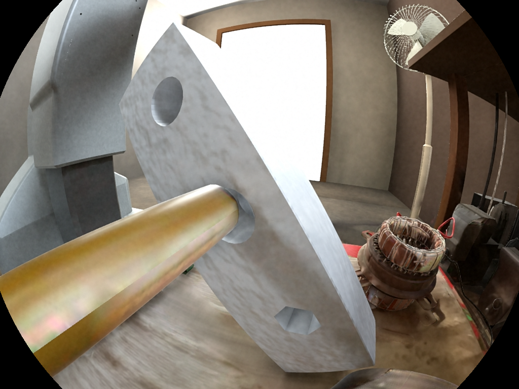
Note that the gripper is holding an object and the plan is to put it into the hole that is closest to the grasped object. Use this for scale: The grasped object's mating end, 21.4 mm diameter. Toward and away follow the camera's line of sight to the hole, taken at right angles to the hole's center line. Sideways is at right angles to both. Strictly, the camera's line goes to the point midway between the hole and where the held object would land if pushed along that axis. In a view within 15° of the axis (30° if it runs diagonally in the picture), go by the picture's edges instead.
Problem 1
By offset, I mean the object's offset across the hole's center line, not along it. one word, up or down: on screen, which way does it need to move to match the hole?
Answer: down
